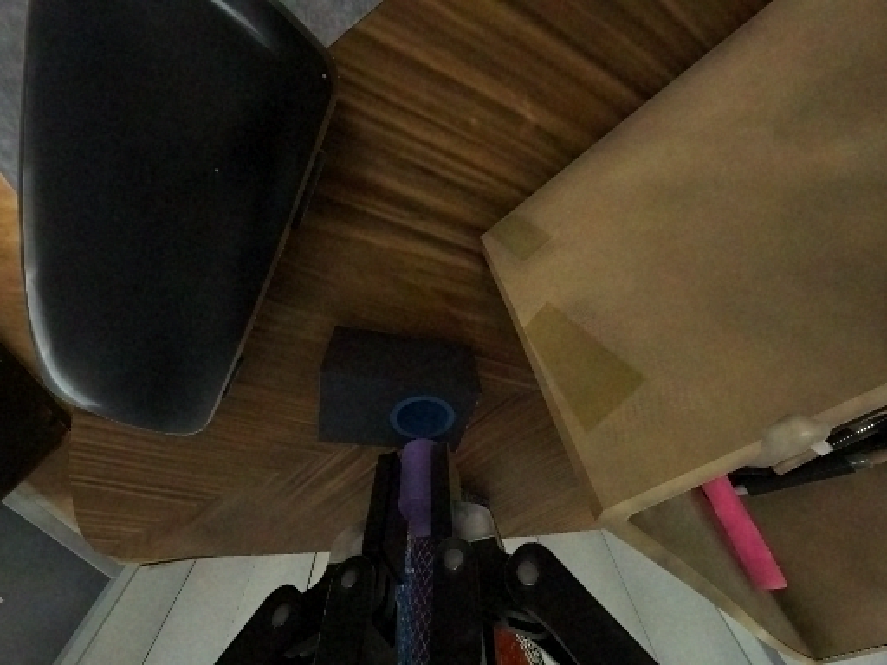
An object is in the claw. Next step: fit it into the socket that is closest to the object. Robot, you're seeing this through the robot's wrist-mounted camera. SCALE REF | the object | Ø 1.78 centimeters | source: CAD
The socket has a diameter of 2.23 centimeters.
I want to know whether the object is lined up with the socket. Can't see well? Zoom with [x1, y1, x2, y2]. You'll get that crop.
[300, 350, 520, 570]
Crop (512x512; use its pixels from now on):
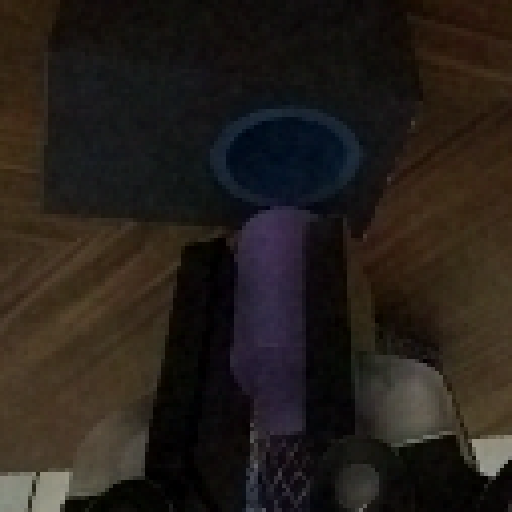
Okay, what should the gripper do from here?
Tilt the object's rear end 3 degrees to the far side, pivoting on its leading end. Shift the object 10.6 mm to the near side. Then slide it straight in.
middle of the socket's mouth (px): [286, 159]
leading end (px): [286, 235]
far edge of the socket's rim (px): [286, 198]
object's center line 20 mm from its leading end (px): [285, 338]
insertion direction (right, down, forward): [-0.07, -0.58, 0.81]
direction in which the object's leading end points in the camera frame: [-0.04, -0.54, 0.84]
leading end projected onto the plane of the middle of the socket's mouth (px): [285, 196]
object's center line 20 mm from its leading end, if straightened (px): [288, 341]
